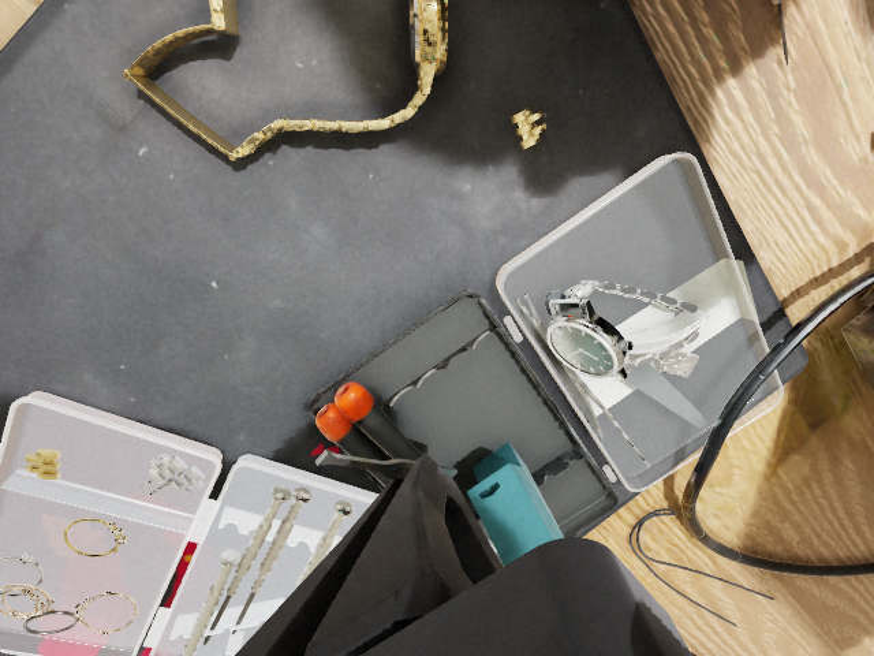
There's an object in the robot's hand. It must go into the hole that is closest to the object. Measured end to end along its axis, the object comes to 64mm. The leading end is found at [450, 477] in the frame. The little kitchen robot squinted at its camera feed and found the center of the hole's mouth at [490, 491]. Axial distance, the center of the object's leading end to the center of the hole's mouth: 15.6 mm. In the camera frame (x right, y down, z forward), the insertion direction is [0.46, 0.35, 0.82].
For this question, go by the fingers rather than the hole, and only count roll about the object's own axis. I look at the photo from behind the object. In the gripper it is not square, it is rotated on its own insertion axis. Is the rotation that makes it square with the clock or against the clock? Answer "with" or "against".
with
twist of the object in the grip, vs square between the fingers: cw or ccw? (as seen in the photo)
ccw
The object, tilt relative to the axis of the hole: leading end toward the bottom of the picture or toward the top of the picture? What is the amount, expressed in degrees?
up, 1°
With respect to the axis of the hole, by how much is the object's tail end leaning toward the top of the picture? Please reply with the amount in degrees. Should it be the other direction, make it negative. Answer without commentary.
-1
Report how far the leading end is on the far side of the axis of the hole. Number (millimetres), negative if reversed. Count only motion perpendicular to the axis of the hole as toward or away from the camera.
8.2
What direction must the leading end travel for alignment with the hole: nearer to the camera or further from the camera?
nearer
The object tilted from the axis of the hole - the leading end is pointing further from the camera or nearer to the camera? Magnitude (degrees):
0°
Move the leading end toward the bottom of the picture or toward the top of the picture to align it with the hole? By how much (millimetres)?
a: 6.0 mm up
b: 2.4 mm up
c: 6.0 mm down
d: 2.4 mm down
d
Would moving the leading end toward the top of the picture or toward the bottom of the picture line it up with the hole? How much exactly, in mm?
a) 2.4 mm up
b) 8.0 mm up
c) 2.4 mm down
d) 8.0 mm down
c
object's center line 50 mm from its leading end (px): [360, 463]
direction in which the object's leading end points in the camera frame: [0.46, 0.34, 0.82]
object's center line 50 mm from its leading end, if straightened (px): [361, 460]
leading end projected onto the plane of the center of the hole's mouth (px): [469, 480]
